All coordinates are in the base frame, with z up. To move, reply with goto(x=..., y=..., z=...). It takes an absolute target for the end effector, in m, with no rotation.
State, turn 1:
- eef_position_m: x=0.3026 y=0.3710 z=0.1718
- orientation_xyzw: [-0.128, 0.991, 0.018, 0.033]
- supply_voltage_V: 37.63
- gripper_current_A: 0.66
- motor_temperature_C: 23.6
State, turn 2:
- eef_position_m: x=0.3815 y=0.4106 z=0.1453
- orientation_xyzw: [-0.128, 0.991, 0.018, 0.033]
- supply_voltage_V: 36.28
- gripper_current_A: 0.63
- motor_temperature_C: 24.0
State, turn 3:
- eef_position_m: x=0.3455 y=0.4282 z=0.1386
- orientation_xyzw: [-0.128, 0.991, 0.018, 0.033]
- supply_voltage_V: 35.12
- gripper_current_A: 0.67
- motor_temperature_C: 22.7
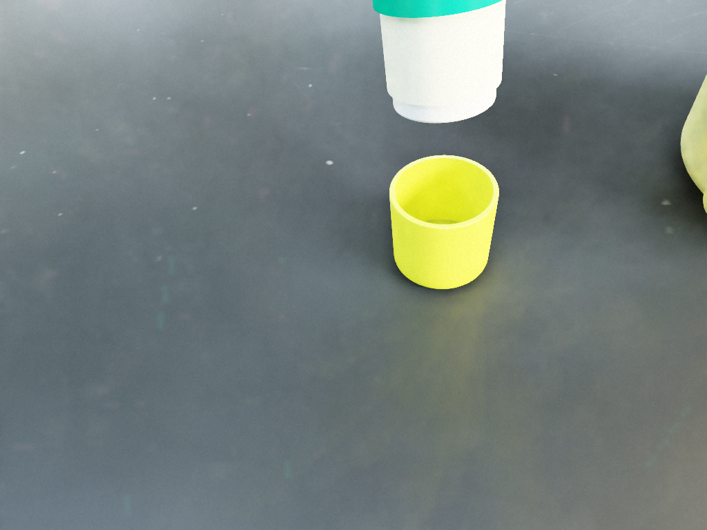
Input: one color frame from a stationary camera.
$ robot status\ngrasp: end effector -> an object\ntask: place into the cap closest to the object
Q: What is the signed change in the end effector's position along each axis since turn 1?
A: x=0.0429 y=0.0572 z=-0.0332
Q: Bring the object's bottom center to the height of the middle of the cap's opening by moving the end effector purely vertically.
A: goto(x=0.3455, y=0.4282, z=0.1123)
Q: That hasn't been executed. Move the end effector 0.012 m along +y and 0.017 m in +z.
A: goto(x=0.3455, y=0.4402, z=0.1556)
